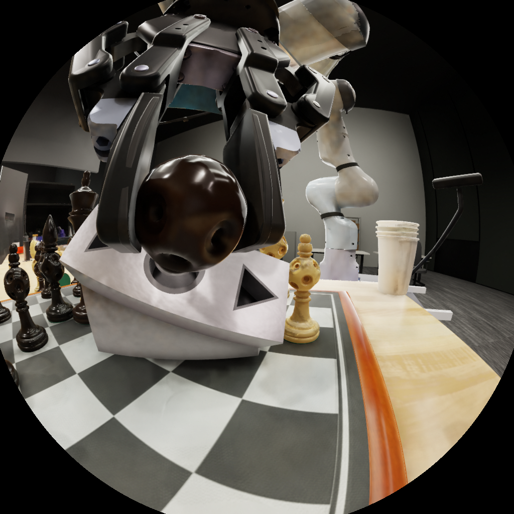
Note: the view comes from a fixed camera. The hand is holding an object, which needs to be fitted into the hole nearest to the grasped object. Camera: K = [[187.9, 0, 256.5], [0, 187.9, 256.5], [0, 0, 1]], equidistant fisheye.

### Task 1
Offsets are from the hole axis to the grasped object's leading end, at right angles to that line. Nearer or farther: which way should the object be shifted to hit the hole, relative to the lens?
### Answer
Farther

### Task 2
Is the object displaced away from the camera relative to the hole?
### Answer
No

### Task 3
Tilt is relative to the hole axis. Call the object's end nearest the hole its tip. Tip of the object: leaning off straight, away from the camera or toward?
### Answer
Away

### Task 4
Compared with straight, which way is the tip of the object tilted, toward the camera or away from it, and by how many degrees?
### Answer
Away from the camera, 10°

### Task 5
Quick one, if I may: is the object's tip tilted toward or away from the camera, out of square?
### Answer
Away

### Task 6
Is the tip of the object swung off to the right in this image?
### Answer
No.

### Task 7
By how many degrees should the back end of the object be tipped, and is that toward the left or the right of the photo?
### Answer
6°, toward the left.

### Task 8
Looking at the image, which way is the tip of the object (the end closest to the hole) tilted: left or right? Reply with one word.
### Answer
left
